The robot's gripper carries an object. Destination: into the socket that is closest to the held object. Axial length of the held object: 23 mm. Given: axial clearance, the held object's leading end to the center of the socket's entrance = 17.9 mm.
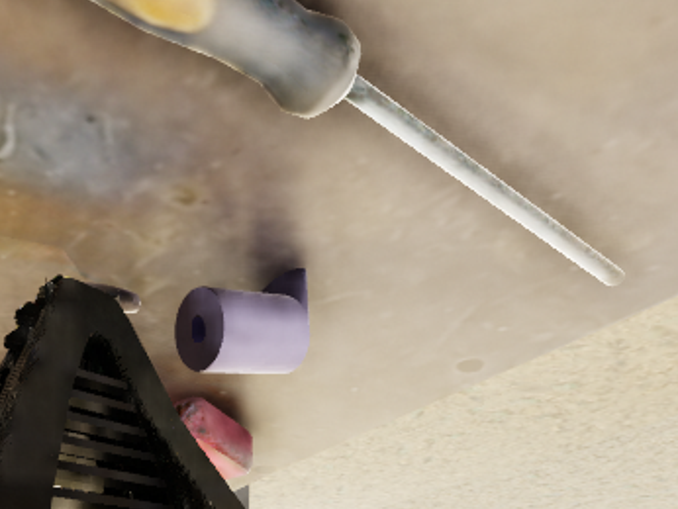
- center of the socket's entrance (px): x=198, y=328
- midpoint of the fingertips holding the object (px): x=78, y=291
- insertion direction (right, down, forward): [0.80, 0.15, 0.58]
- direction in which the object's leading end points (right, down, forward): [0.71, 0.16, 0.69]
